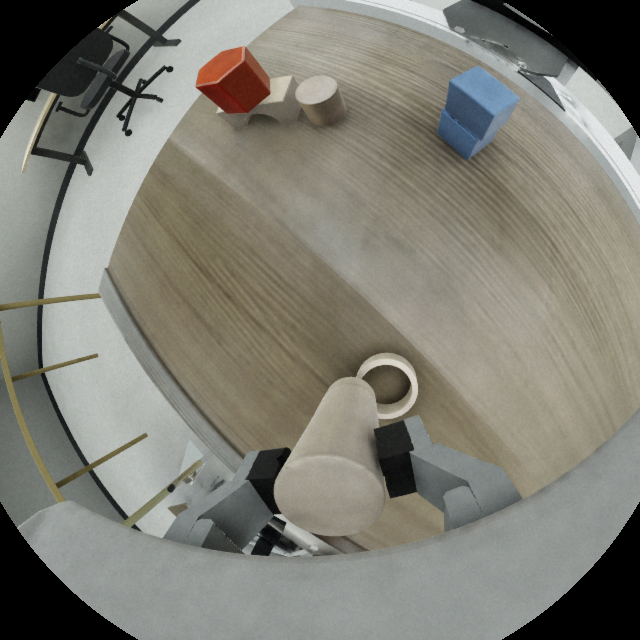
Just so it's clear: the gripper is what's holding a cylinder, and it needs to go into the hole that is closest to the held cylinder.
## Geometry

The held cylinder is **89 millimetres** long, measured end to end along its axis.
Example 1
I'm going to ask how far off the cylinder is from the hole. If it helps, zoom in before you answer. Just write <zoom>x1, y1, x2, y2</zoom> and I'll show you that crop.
<zoom>180, 300, 460, 580</zoom>
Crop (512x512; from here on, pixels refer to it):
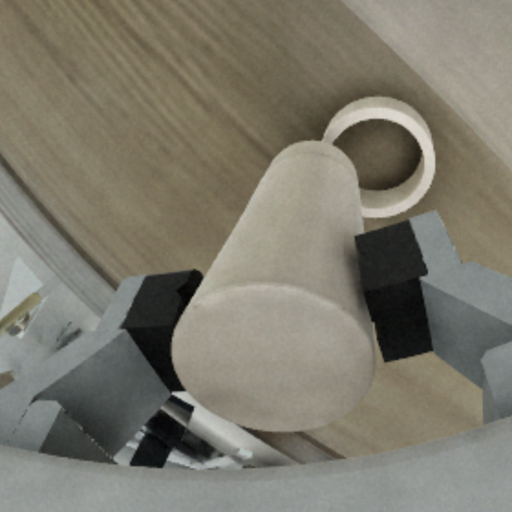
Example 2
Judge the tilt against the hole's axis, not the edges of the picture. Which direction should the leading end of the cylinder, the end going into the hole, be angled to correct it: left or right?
right
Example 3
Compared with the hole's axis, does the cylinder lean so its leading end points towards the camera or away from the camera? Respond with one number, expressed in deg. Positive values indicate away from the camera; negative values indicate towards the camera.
10
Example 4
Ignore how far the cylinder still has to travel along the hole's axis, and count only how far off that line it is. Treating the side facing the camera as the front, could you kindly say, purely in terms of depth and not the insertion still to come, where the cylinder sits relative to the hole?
Behind it
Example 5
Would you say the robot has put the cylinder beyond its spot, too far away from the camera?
Yes
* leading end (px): [311, 185]
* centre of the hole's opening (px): [375, 165]
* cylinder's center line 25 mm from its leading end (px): [305, 213]
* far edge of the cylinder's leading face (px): [301, 227]
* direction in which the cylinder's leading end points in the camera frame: [0.17, 0.02, 0.99]
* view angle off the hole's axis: 24°
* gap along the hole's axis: 1.31 cm
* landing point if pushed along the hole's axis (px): [318, 168]
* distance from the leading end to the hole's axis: 1.97 cm
